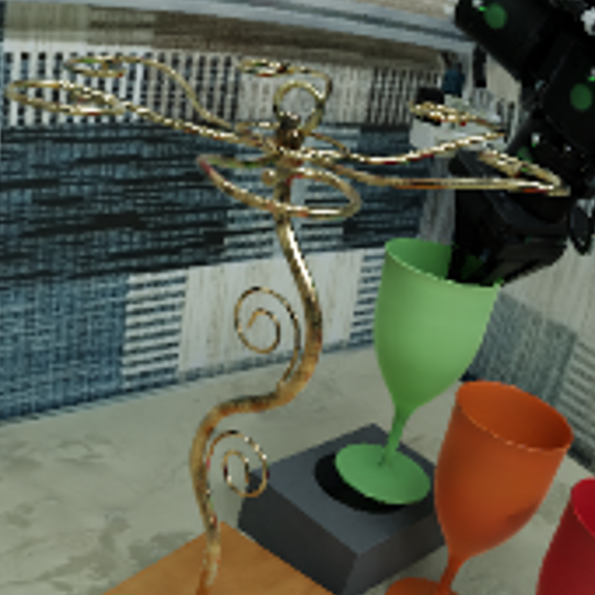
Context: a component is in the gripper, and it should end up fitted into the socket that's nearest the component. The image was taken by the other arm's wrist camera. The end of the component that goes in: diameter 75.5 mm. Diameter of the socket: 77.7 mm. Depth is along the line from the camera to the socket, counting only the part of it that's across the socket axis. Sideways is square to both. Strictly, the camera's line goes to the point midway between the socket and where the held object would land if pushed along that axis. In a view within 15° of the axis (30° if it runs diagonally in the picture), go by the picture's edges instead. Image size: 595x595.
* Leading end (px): (382, 474)
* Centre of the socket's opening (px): (361, 481)
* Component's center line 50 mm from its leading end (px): (401, 415)
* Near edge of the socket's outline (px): (352, 508)
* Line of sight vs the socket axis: 59 degrees
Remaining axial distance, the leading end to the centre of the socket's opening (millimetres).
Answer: Can't tell exactly at this size: probably 0 to 62 mm. A closer look would help.
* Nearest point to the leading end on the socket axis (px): (366, 467)
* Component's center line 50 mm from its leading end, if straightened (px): (401, 415)
